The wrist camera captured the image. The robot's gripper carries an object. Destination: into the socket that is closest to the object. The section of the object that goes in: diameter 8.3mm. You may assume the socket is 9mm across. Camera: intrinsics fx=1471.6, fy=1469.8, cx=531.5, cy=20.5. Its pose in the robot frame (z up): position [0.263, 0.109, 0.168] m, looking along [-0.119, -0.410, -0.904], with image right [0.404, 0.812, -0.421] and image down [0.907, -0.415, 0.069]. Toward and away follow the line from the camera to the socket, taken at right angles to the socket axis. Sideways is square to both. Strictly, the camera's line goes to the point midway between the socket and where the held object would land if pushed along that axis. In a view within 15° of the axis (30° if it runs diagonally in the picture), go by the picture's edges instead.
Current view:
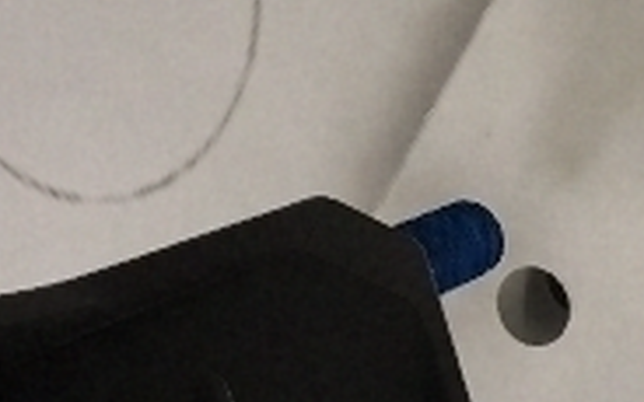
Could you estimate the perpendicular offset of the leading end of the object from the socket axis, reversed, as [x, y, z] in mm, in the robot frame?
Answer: [9.9, -3.2, 0.0]
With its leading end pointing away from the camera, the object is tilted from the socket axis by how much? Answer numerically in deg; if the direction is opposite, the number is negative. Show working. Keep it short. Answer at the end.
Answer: If it were straight, the object would be seen about 30° from end-on
It's seen about 34° from end-on
Its tail end leans 34 - 30 = 4° farther from the camera, so its leading end points closer to the camera
So: -4
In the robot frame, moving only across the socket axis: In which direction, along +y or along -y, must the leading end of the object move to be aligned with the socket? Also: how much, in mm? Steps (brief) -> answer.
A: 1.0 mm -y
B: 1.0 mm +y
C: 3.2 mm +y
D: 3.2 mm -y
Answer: Move down in the image ≈ 9.7 mm, along [1.00, 0.06, 0.00]
Move farther from the camera ≈ 3.8 mm, along [0.06, -1.00, 0.00]
y: 9.7 × 0.06 + 3.8 × -1.0 = -3.2 mm
So: D
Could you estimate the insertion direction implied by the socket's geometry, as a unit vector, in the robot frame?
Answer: [0.00, 0.00, -1.00]
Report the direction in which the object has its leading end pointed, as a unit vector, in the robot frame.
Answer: [0.00, 0.07, -1.00]
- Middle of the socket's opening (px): (532, 306)
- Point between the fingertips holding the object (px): (313, 273)
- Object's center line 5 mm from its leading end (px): (445, 248)
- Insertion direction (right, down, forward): [0.42, -0.07, 0.90]
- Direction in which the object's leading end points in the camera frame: [0.48, -0.10, 0.87]
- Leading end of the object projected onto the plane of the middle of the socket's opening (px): (520, 215)
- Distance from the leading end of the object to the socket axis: 10.4 mm
